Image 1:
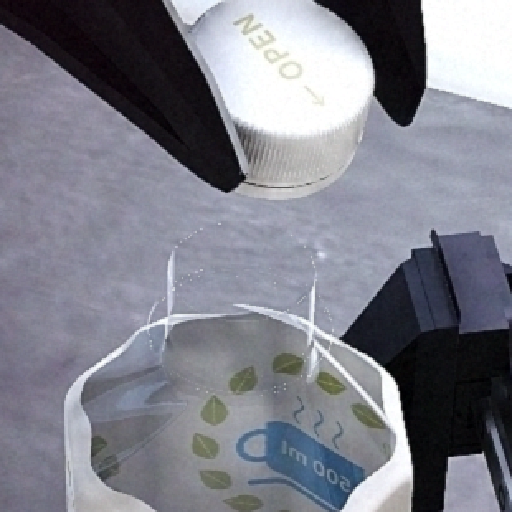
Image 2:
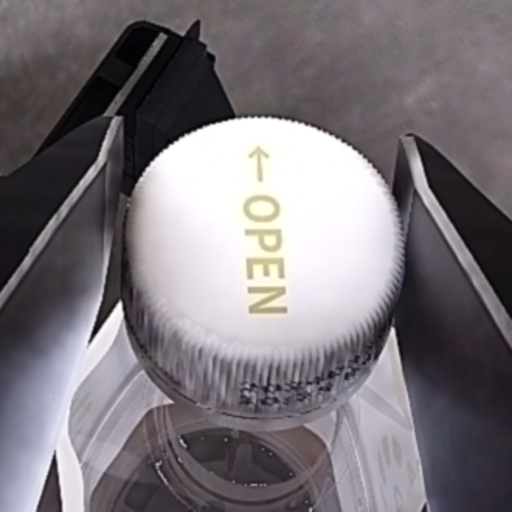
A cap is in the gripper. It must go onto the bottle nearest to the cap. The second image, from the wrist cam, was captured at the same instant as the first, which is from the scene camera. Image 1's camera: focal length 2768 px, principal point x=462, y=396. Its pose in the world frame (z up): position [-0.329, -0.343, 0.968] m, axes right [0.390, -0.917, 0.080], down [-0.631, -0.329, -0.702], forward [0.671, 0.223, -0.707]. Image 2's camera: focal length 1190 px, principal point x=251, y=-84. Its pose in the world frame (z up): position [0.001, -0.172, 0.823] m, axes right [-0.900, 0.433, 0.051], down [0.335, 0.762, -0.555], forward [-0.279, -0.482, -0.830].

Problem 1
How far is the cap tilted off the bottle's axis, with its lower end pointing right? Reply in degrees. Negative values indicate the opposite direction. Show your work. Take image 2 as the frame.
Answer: Lower end at x=256, y=300
10 mm back along its center line: x=262, y=252
If it were straight, that would be at x=261, y=273
The difference has a component of 1.7 px right
At about 9.36 px/mm, that's 1.7 / 9.36 = 0.2 mm
Its top leans asin(0.2 / 10) = 1° that way, so its lower end points left
=> -1
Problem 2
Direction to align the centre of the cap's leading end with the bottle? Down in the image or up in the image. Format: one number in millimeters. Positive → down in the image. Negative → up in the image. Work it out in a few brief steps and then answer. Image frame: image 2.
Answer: Lower end at x=256, y=300, bottle at x=256, y=386
Gap along the axis ≈ 31.9 mm
Pushed straight on, it lands at x=243, y=368
Its miss has a component of 17.4 px up in the image
Scale that way ≈ 7.77 px/mm
Offset = 17.4 / 7.77 = 2.2 mm
=> 2.2
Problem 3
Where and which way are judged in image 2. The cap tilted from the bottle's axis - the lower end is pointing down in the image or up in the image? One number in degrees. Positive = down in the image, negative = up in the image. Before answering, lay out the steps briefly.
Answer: Lower end at x=256, y=300
10 mm back along its center line: x=262, y=252
If it were straight, that would be at x=261, y=273
The difference has a component of 22.0 px up in the image
At about 9.32 px/mm, that's 22.0 / 9.32 = 2.4 mm
Its top leans asin(2.4 / 10) = 14° that way, so its lower end points down in the image
=> 14
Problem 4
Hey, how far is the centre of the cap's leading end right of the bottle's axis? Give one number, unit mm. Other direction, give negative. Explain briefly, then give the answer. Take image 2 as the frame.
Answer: Lower end at x=256, y=300, bottle at x=256, y=386
Gap along the axis ≈ 31.9 mm
Pushed straight on, it lands at x=243, y=368
Its miss has a component of 13.5 px left
Scale that way ≈ 7.41 px/mm
Offset = 13.5 / 7.41 = 1.8 mm
=> -1.8
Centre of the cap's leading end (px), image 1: x=264, y=124
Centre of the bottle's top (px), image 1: x=241, y=269
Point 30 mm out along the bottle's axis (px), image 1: x=246, y=130
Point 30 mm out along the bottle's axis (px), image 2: x=271, y=325
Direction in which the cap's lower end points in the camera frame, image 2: [-0.07, 0.74, 0.67]
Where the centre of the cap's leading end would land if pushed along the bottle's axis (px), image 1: x=259, y=272
